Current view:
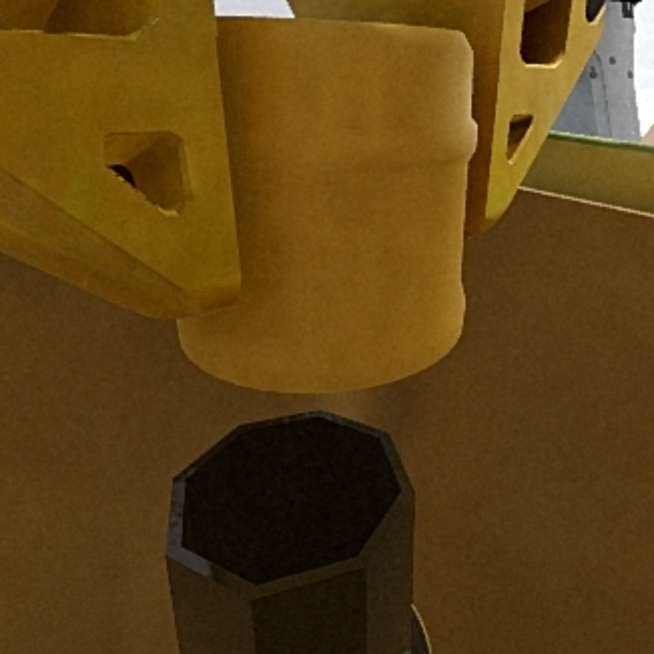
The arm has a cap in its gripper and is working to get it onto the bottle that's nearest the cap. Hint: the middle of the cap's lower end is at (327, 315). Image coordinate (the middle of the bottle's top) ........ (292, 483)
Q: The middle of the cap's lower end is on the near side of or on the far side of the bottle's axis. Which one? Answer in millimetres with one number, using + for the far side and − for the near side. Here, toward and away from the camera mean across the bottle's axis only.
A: 8.9
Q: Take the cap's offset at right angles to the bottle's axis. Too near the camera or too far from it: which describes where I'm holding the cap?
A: Too far from it.
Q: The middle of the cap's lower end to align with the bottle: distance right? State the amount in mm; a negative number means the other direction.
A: -4.7
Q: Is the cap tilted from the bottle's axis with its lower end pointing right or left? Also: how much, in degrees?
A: 1° left
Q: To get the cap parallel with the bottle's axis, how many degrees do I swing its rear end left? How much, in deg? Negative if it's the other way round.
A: 1
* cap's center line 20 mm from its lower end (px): (325, 155)
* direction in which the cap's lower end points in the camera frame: [-0.04, 0.96, 0.29]
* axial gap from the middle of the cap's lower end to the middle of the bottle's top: 16.9 mm
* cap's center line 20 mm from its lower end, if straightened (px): (323, 156)
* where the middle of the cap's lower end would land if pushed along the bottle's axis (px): (329, 429)
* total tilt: 1°
